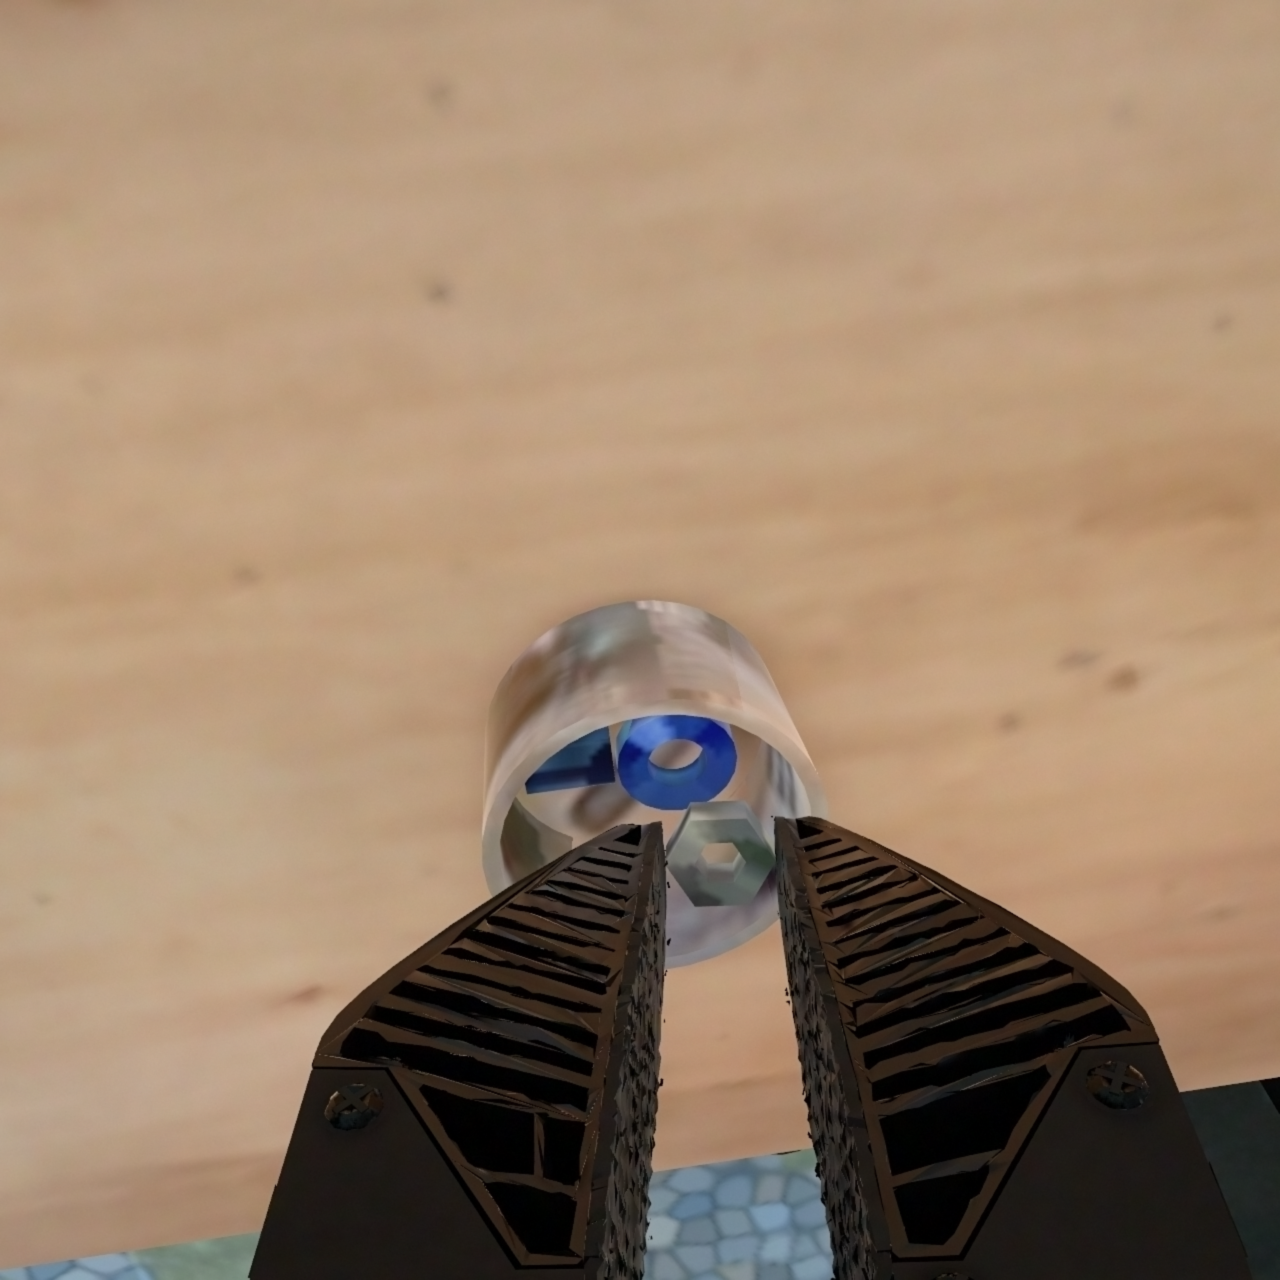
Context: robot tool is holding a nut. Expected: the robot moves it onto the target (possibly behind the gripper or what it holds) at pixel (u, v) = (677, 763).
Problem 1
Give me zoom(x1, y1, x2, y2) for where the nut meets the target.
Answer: zoom(560, 600, 890, 930)
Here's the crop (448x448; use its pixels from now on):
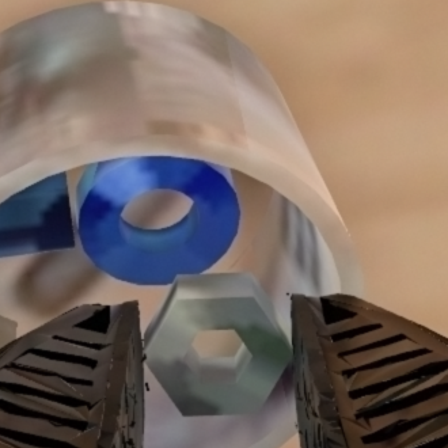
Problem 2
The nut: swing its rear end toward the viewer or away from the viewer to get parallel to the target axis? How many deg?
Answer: 15° away
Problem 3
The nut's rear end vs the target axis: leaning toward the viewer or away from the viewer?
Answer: Toward
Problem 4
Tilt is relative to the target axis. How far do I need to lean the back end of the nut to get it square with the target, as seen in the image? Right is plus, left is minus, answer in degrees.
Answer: 4°
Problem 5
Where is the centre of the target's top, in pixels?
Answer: [159, 222]
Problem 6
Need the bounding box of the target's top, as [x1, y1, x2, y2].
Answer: [77, 155, 240, 286]
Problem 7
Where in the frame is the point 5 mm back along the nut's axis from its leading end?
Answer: [217, 357]
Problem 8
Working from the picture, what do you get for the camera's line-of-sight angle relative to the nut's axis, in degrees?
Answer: 27
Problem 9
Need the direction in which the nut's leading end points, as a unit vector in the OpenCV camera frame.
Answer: [0.04, -0.31, 0.95]
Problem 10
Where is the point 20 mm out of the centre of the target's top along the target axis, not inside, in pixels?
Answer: [183, 359]
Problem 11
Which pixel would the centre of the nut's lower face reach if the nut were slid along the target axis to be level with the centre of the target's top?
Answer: [193, 215]
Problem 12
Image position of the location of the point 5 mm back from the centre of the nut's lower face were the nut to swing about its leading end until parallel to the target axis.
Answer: [224, 368]
